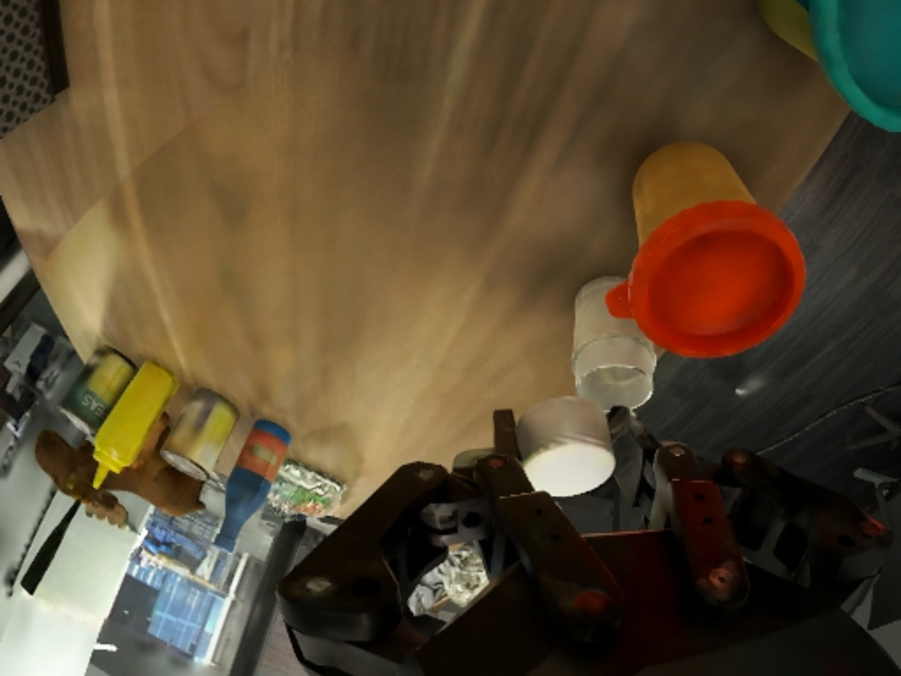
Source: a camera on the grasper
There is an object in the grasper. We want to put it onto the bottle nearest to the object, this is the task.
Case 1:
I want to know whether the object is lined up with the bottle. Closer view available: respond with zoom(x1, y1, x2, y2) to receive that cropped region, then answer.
zoom(410, 280, 670, 540)
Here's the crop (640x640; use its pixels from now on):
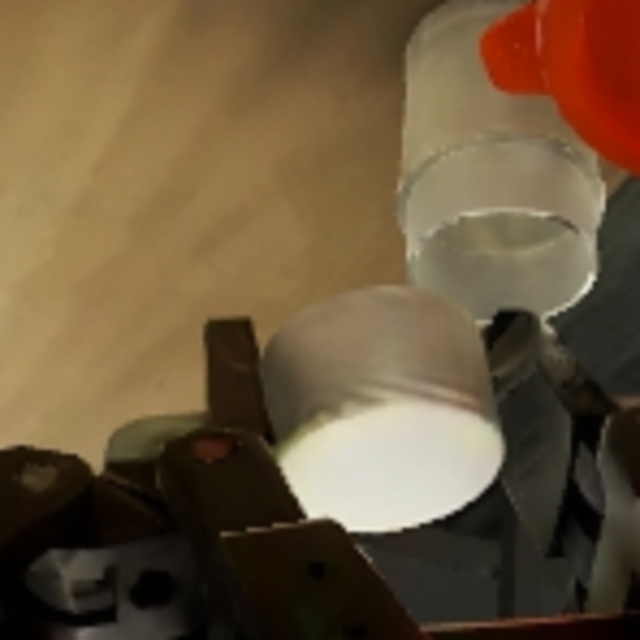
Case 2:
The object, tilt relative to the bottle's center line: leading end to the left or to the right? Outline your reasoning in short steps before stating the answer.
Leading end at [371, 361]
20 mm back along its center line: [389, 477]
If it were straight, that would be at [360, 485]
The difference has a component of 29.4 px to the right
At about 7.35 px/mm, that's 29.4 / 7.35 = 4.0 mm
Its rear end leans asin(4.0 / 20) = 12° that way, so its leading end points to the left
So: Left
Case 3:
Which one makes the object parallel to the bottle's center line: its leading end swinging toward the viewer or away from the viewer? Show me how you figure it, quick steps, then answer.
If it were straight, the object would be seen about 58° from end-on
It's seen about 53° from end-on
Its rear end leans 58 - 53 = 5° toward the viewer, so its leading end points away from the viewer
So: Toward
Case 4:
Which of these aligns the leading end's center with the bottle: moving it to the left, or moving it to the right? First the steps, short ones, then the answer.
Leading end at [371, 361], bottle at [502, 271]
Gap along the axis ≈ 15.5 mm
Pushed straight on, it lands at [377, 276]
Its miss has a component of 124.7 px to the left
Scale that way ≈ 6.52 px/mm
Offset = 124.7 / 6.52 = 19.1 mm
So: Right
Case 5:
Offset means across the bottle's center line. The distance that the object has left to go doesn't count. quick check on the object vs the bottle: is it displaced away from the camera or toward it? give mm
away from the camera, 1.7 mm
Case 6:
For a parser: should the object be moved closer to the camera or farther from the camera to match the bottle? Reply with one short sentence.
It should be moved closer to the camera.
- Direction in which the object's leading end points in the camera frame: [0.03, -0.65, 0.76]
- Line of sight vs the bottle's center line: 53°
